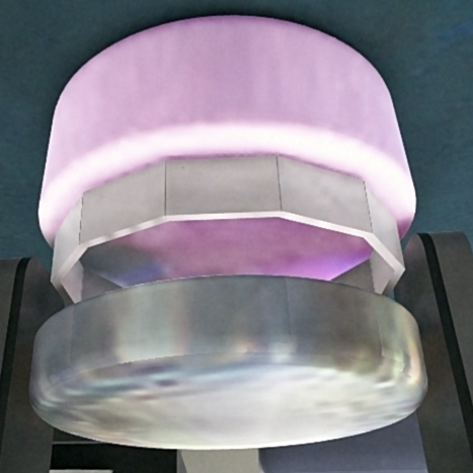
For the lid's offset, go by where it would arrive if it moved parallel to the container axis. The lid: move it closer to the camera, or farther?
Closer
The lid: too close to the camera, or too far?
Too far
